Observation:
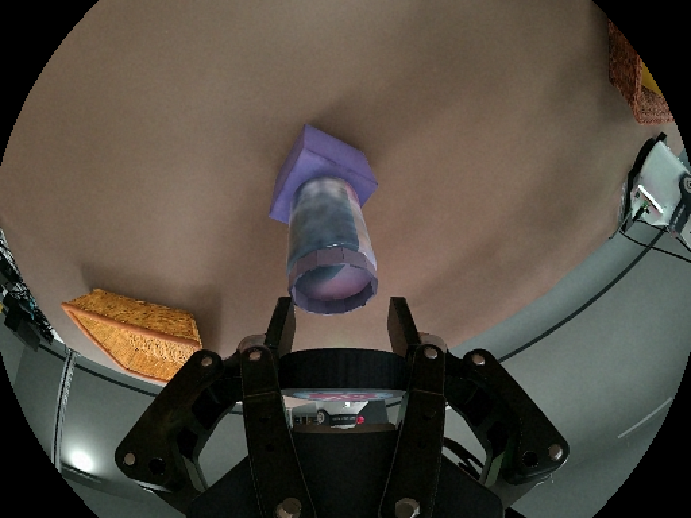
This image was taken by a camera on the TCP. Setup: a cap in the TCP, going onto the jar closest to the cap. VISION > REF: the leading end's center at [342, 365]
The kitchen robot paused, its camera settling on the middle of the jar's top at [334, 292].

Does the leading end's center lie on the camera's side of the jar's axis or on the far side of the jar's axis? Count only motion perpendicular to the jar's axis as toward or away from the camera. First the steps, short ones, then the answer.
Leading end at [342, 365], jar at [334, 292]
Gap along the axis ≈ 38.9 mm
Pushed straight on, it lands at [333, 289]
Its miss has a component of 2.9 px towards the camera
Scale that way ≈ 1.15 px/mm
Offset = 2.9 / 1.15 = 2.5 mm
So: camera's side
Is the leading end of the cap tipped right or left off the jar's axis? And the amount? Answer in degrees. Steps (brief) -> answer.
Leading end at [342, 365]
10 mm back along its center line: [342, 388]
If it were straight, that would be at [345, 388]
The difference has a component of 3.2 px left
At about 2.52 px/mm, that's 3.2 / 2.52 = 1.3 mm
Its tail end leans asin(1.3 / 10) = 7° that way, so its leading end points right
So: 7 degrees right
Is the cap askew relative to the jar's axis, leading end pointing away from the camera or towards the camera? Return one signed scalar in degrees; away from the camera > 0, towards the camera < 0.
-4
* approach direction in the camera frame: [-0.12, -0.73, 0.67]
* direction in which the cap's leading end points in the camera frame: [0.00, -0.79, 0.61]
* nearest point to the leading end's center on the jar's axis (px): [343, 367]
